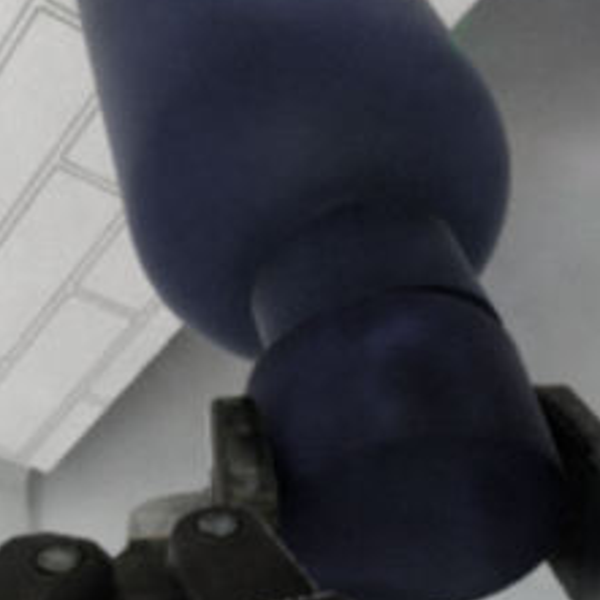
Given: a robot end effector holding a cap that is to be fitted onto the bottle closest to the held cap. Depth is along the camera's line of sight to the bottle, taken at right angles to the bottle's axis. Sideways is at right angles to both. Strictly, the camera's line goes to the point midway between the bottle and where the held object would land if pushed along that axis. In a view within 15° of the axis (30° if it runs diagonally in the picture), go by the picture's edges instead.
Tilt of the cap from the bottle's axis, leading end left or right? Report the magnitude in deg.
right, 7°
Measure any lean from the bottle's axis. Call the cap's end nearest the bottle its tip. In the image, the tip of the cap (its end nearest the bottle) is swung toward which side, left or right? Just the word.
right
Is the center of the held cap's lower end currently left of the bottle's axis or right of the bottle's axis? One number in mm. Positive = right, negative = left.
-3
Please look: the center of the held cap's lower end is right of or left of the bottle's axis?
left
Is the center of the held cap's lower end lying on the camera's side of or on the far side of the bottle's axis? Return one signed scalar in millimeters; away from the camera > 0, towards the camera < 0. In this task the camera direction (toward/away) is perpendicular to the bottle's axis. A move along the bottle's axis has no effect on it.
-4
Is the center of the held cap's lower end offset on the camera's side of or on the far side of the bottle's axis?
camera's side
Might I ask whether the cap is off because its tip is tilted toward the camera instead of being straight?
No
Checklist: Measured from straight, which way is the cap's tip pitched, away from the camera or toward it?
The tip is pitched 4° away from the camera.
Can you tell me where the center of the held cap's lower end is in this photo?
(379, 391)
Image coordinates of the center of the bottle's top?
(392, 371)
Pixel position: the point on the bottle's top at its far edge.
(419, 433)
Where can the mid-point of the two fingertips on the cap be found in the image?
(381, 442)
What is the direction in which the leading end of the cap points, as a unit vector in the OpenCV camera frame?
[0.02, -0.69, 0.72]
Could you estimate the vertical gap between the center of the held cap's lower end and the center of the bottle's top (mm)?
6 mm
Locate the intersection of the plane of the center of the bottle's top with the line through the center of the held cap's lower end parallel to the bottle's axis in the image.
(368, 365)
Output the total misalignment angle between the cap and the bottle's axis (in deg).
8°
